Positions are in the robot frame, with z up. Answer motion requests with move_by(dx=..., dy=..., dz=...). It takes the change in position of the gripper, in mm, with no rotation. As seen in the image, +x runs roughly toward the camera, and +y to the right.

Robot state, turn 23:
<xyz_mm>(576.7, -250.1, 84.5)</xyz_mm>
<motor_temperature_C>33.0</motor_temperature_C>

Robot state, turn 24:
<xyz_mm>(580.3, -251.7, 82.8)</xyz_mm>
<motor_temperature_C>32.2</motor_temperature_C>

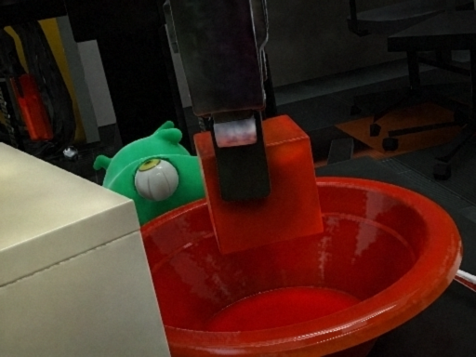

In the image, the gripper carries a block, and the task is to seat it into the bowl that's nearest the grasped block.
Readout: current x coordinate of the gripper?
580.3 mm
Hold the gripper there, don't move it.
move_by(dx=0.0, dy=0.0, dz=0.0)
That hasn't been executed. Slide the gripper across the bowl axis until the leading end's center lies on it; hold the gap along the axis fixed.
move_by(dx=2.1, dy=-0.1, dz=0.0)
